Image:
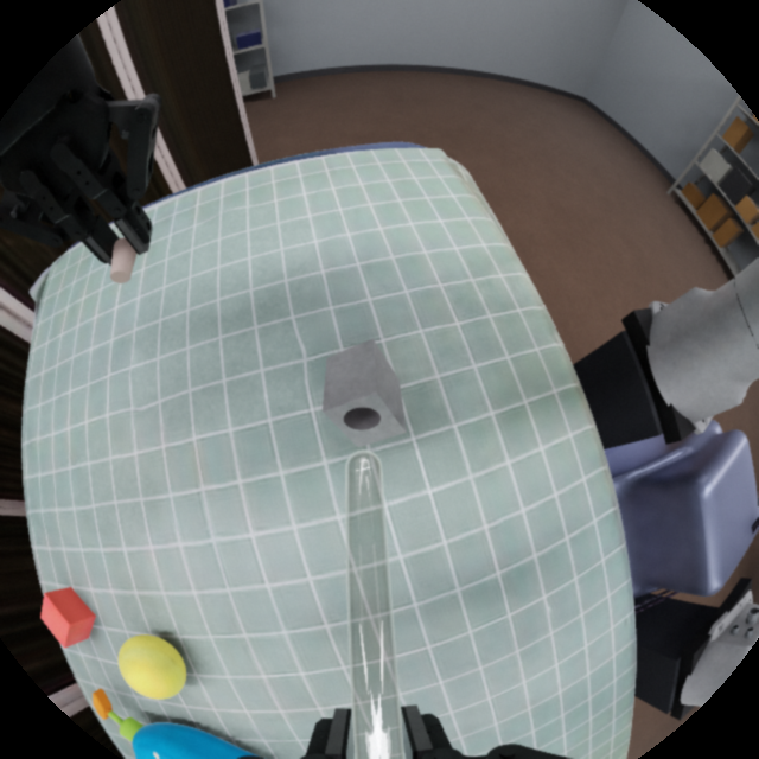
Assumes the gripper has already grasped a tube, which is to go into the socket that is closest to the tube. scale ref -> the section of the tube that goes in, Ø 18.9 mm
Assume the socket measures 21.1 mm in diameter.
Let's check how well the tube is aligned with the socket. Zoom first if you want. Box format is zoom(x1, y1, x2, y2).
zoom(260, 390, 460, 590)
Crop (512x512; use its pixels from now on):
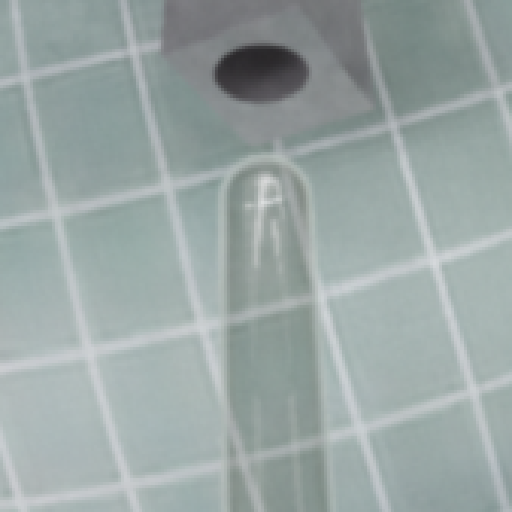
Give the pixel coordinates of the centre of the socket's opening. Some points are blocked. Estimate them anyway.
(261, 74)
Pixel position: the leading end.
(264, 161)
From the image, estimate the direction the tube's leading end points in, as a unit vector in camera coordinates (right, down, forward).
[-0.06, -0.71, 0.71]
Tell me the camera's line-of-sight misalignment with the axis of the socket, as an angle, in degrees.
52°
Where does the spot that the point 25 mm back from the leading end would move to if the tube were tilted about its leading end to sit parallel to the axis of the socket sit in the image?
(268, 270)
